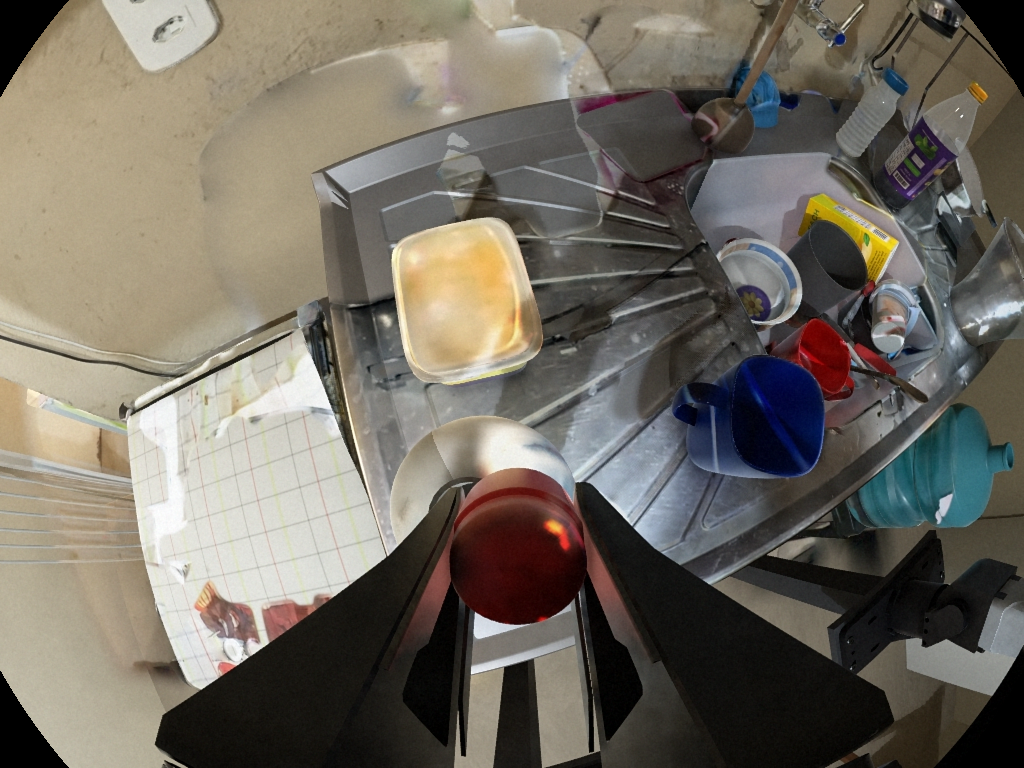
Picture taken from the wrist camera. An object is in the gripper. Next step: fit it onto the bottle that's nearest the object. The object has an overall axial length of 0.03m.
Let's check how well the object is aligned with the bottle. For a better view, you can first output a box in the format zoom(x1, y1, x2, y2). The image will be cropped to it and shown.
zoom(310, 380, 630, 700)
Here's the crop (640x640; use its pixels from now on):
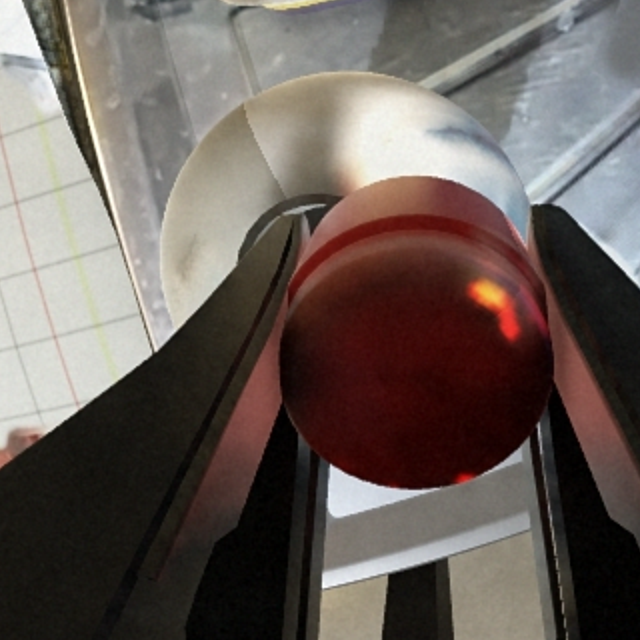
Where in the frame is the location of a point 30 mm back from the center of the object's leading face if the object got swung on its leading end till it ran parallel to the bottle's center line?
[413, 309]
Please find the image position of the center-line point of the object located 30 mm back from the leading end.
[416, 385]
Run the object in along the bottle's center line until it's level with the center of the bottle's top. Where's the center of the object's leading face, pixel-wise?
[416, 278]
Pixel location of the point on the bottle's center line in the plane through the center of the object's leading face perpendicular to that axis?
[312, 280]
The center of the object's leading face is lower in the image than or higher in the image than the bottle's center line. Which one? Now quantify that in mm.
lower, 0.1 mm
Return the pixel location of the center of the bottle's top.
[318, 276]
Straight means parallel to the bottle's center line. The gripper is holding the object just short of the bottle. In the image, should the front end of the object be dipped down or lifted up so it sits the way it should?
down
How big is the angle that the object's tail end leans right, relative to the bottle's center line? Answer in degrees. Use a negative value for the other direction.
1
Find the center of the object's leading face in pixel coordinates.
[415, 281]
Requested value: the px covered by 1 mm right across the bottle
7.5
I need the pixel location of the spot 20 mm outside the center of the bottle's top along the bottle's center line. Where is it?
[295, 290]
